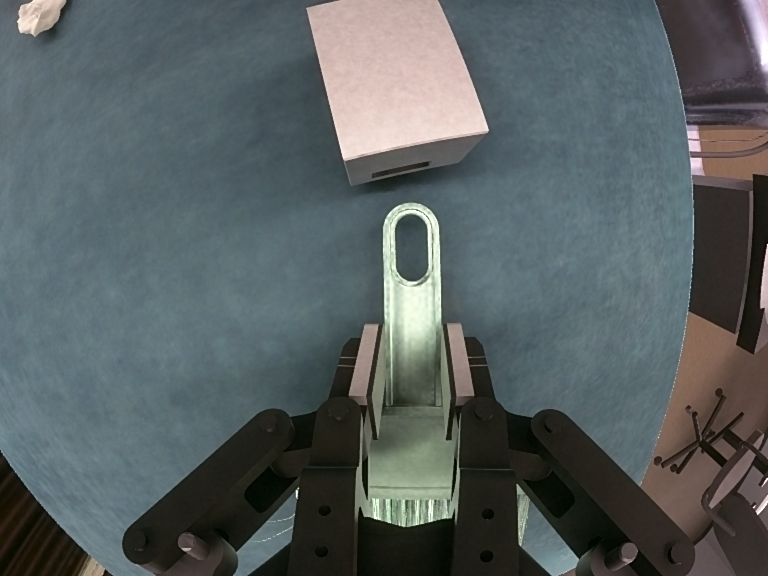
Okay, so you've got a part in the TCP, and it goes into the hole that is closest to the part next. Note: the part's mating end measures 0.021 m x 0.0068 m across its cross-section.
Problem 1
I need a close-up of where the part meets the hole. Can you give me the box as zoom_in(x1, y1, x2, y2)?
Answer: zoom_in(260, 90, 590, 420)
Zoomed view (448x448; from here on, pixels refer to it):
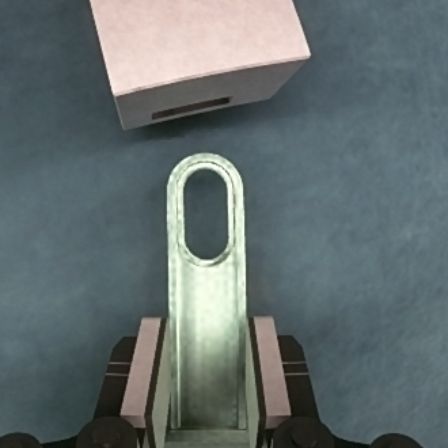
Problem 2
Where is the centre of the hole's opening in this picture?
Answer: x=192, y=107
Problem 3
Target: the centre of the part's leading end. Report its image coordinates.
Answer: x=204, y=154
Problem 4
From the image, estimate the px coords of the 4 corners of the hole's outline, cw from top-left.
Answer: x=151, y=113, x=234, y=95, x=229, y=103, x=151, y=120
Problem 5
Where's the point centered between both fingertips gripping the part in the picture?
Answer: x=207, y=359
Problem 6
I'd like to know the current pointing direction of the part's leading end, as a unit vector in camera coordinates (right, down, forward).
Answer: [-0.03, -0.99, -0.12]
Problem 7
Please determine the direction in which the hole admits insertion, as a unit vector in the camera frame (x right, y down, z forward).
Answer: [-0.24, -0.96, -0.10]
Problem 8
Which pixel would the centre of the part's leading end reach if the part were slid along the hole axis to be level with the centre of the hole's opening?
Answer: x=192, y=110
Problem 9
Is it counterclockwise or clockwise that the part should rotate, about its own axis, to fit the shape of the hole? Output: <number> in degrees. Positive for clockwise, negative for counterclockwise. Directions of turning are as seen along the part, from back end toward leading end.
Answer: 8
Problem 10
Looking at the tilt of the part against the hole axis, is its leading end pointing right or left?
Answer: Right
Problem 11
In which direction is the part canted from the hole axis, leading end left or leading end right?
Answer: Right
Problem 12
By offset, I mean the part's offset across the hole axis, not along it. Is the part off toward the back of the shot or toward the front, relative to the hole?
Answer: Toward the back
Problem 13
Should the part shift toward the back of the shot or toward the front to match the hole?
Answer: Toward the front
